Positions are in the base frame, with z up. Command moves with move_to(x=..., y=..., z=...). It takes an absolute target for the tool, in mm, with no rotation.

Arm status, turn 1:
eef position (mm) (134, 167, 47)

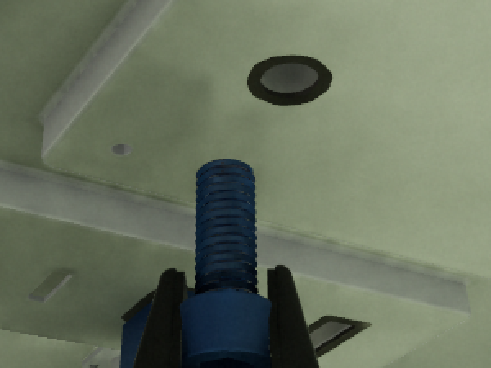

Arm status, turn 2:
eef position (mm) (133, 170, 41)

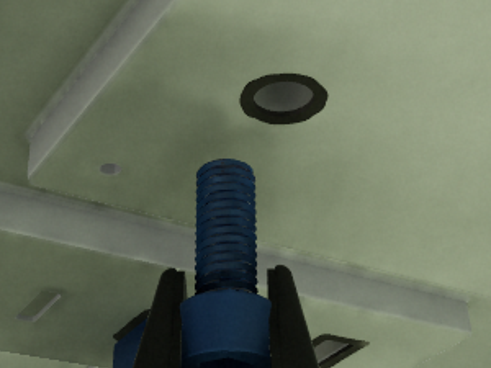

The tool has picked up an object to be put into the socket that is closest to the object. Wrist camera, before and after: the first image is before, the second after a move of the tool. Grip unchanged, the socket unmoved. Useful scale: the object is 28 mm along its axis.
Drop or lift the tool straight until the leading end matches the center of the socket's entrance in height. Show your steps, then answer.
Now at (133, 170, 41)
Move by (0, 0, -10)
x: 133 + 0 = 133
y: 170 + 0 = 170
z: 41 - 10 = 31
=> move_to(x=133, y=170, z=31)

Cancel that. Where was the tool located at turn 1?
(134, 167, 47)
